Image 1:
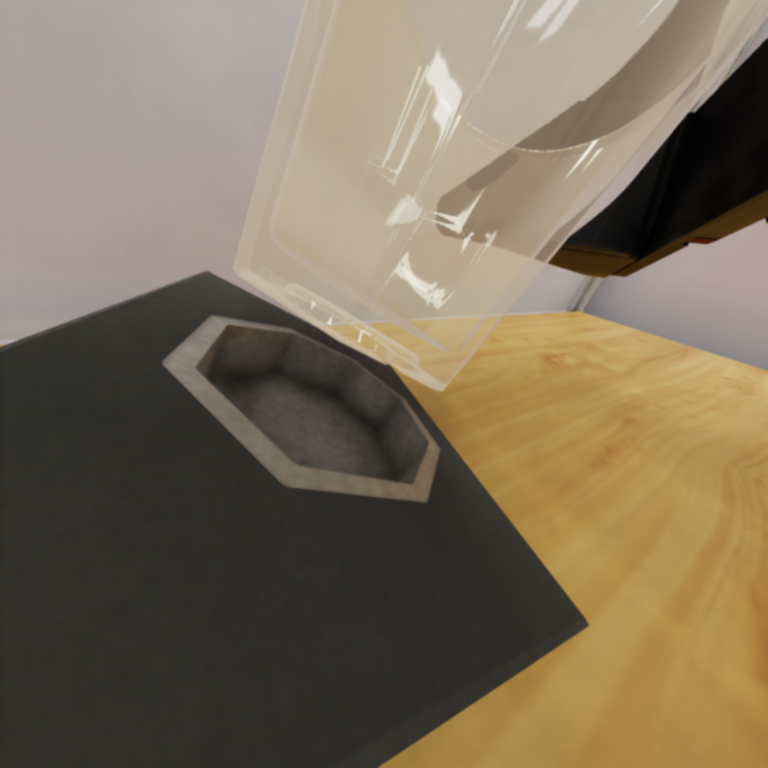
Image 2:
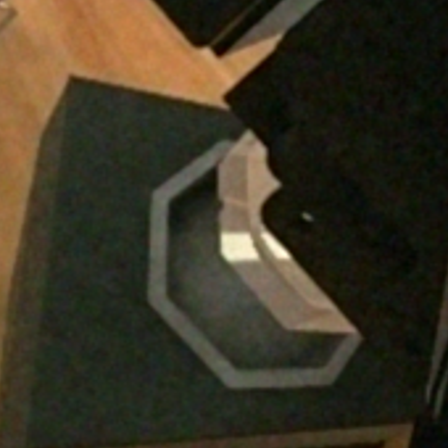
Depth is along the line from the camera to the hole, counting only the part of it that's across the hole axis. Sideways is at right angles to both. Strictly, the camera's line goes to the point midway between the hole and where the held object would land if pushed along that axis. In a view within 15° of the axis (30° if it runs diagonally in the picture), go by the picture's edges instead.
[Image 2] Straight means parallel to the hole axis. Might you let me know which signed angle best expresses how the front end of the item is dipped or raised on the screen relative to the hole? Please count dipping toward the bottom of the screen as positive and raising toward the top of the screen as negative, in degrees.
-3°

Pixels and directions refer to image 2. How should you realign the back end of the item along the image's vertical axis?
Tilt it up

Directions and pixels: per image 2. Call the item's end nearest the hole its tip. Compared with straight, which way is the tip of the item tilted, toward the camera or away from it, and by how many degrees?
Toward the camera, 5°

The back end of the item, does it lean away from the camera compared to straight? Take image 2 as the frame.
Yes

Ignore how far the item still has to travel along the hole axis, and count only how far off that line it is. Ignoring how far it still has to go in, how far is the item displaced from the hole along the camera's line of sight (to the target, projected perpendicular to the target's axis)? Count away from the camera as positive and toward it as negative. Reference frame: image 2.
+5.1 mm

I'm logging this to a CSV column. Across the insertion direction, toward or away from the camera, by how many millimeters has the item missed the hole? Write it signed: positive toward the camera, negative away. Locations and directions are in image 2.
-5.1
